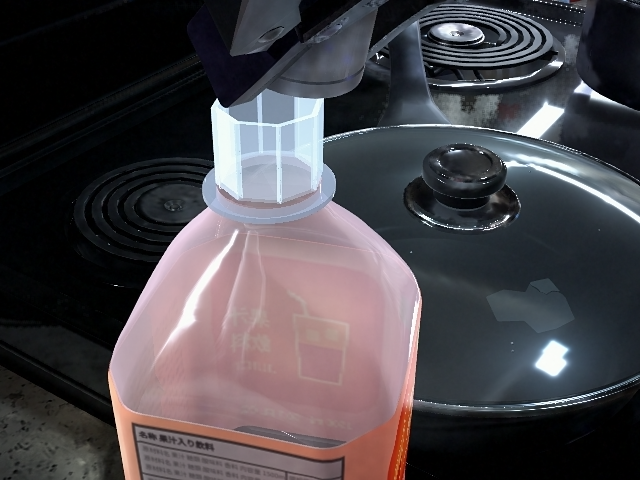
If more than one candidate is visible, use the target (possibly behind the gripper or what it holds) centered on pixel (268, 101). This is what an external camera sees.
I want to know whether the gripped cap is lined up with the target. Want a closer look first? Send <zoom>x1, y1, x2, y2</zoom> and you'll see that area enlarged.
<zoom>100, 0, 420, 320</zoom>
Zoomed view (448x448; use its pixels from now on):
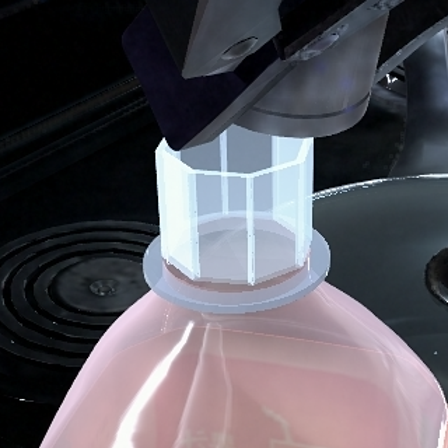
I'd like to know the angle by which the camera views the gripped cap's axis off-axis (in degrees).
58.8 deg
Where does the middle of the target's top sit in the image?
[235, 142]
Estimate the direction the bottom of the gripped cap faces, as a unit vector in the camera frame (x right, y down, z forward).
[-0.20, 0.71, 0.68]
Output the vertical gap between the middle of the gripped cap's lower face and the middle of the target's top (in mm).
6 mm
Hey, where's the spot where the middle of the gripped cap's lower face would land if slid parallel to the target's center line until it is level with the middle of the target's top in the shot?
[277, 119]
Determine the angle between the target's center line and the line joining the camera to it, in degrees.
65.5 deg
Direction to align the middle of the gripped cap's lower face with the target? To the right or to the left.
Left
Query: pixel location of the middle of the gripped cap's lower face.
[277, 87]
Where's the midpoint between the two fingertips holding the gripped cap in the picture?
[243, 69]
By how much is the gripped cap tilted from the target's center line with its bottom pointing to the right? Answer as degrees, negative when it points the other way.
-10.2
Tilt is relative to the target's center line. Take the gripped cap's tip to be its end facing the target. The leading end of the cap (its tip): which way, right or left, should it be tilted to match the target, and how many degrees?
Right, 10.2°
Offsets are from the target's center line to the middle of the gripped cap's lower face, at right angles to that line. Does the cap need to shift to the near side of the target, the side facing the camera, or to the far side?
near
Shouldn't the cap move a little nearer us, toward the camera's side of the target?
Yes
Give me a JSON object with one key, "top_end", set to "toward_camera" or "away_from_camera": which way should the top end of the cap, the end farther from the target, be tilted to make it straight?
{"top_end": "away_from_camera"}
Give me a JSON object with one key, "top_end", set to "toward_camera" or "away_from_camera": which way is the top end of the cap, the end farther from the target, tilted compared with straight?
{"top_end": "toward_camera"}
